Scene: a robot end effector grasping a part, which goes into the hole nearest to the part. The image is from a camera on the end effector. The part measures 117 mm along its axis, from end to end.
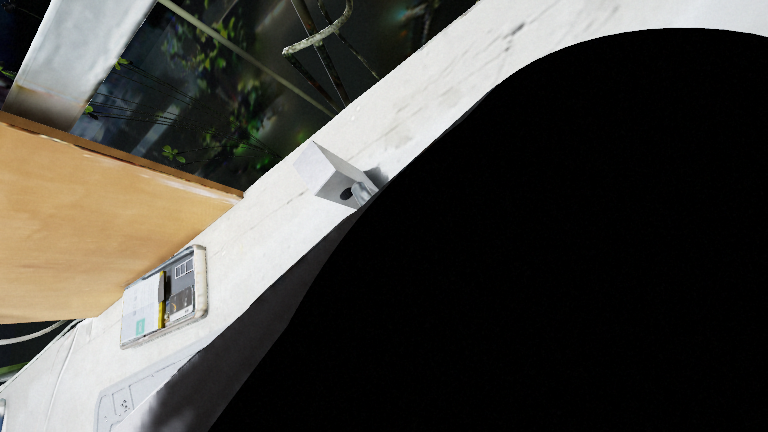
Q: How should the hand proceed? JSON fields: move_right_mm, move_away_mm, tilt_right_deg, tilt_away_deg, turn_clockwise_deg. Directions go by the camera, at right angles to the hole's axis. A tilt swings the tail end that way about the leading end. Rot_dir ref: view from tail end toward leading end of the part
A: {"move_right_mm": -7.5, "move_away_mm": 7.7, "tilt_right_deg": 6, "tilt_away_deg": 8, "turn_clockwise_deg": 0}
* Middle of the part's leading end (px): (357, 185)
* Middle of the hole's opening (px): (347, 194)
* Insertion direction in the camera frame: [-0.58, -0.70, 0.43]
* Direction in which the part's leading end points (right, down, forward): [-0.46, -0.71, 0.54]
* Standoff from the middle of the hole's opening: 0.5 cm
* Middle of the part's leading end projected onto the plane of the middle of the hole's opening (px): (352, 180)
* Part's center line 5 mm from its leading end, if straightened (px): (362, 191)
